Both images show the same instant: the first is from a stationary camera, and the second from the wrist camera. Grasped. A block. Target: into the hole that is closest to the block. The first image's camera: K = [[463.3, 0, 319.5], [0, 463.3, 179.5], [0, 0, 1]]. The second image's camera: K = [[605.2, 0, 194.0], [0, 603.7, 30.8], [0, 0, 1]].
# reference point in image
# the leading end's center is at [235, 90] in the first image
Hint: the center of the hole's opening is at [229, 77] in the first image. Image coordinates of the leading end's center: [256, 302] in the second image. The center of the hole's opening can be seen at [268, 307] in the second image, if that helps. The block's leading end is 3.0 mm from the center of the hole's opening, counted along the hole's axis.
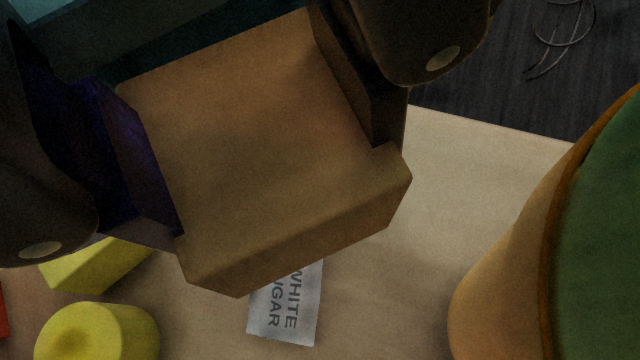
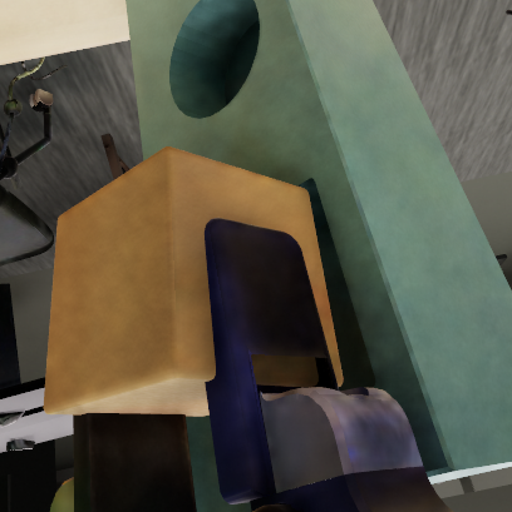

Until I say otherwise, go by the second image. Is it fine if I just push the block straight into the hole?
No. Tilt the block's back end 2.6° down in the image, pivoting on its leading end. Roll it 5.2° counterclockwise, as seen from its back end. Then slide it straight in.
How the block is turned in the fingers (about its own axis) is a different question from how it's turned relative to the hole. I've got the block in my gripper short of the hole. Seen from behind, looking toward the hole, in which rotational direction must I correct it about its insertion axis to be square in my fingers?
Counter-clockwise
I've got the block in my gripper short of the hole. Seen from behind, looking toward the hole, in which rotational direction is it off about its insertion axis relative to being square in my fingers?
Clockwise
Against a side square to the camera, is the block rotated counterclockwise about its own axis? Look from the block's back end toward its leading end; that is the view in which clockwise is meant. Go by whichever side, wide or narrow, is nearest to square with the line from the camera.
yes
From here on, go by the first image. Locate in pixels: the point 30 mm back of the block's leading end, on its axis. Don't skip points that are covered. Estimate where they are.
[295, 218]
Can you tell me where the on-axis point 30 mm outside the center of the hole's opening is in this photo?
[290, 200]
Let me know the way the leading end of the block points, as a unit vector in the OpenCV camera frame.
[-0.43, -0.86, 0.29]
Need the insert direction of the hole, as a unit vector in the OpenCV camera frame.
[-0.44, -0.83, 0.33]
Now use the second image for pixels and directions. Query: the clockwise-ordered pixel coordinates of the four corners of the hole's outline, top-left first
[192, 253], [313, 176], [378, 386], [221, 441]
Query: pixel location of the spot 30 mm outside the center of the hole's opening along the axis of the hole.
[148, 297]
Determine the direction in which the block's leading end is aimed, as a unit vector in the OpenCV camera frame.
[0.77, 0.35, 0.53]
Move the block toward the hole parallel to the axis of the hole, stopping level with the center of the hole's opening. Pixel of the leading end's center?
[267, 303]
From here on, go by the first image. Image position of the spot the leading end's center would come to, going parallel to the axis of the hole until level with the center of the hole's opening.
[230, 79]
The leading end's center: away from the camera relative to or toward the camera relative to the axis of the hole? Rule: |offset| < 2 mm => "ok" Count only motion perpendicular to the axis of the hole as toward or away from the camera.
ok
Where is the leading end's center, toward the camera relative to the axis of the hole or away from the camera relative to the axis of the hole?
away
